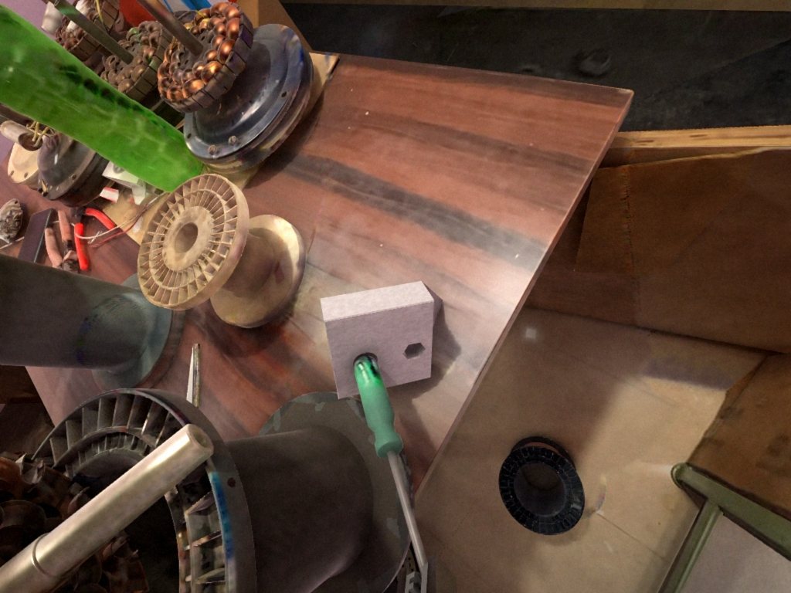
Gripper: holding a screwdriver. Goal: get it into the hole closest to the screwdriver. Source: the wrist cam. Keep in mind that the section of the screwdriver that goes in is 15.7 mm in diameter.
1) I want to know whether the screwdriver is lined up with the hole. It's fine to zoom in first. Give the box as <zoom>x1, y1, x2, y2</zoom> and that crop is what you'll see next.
<zoom>310, 330, 410, 430</zoom>
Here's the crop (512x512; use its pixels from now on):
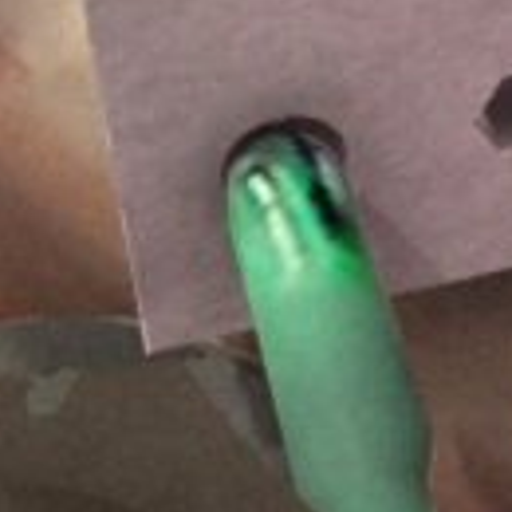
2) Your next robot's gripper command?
Move the screwdriver 0.07 cm to the right and 0.30 cm further from the camera. Then guide it straight in.
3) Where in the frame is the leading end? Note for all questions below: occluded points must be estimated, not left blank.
[278, 163]
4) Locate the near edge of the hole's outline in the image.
[271, 119]
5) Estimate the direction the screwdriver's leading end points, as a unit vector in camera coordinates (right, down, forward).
[-0.28, -0.52, 0.81]
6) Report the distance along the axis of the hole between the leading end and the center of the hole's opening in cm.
0.23 cm
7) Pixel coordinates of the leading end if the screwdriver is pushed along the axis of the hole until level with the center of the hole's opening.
[275, 150]
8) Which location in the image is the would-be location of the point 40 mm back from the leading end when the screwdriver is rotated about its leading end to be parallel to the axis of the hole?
[349, 413]
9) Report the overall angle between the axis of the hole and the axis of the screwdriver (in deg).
1.0°
